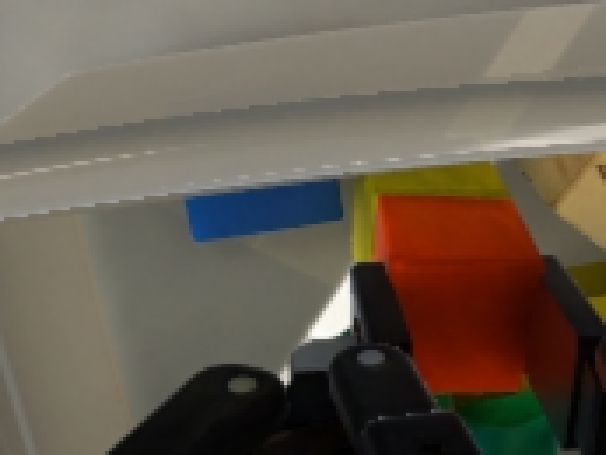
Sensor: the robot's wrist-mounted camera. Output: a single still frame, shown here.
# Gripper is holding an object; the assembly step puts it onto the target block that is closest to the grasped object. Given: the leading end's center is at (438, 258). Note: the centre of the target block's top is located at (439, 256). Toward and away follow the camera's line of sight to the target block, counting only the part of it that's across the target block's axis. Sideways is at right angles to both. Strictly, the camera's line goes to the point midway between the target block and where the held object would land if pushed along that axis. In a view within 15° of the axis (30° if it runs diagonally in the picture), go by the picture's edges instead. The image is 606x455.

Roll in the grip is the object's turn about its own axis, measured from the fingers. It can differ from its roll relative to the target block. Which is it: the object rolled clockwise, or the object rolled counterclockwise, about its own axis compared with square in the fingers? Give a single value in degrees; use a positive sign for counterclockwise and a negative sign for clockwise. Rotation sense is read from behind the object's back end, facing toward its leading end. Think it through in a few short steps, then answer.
Across its leading end, its midline runs from (371, 257) to (503, 259)
Square in the fingers, that would run from (371, 260) to (504, 255)
So it's rolled about 3° clockwise
Answer: -3
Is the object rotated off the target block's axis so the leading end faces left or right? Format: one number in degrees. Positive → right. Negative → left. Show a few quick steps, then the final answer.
Leading end at (438, 258)
20 mm back along its center line: (457, 308)
If it were straight, that would be at (459, 307)
The difference has a component of 2.2 px left
At about 5.16 px/mm, that's 2.2 / 5.16 = 0.4 mm
Its back end leans asin(0.4 / 20) = 1° that way, so its leading end points right
Answer: +1
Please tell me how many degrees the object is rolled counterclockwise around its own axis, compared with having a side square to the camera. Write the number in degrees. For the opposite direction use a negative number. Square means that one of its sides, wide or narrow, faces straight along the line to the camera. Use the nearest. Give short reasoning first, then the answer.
Across its leading end, its midline runs from (371, 257) to (503, 259)
Square to the camera, that would run from (375, 281) to (502, 234)
So it's rolled about 24° clockwise
Answer: -24
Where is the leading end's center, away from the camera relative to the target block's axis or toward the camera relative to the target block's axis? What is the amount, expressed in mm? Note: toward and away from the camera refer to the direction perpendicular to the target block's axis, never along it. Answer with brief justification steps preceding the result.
Leading end at (438, 258), target block at (439, 256)
Gap along the axis ≈ 4.2 mm
Pushed straight on, it lands at (434, 249)
Its miss has a component of 8.8 px toward the camera
Scale that way ≈ 3.97 px/mm
Offset = 8.8 / 3.97 = 2.2 mm
Answer: toward, 2.2 mm
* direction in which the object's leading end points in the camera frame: [-0.06, -0.52, 0.85]
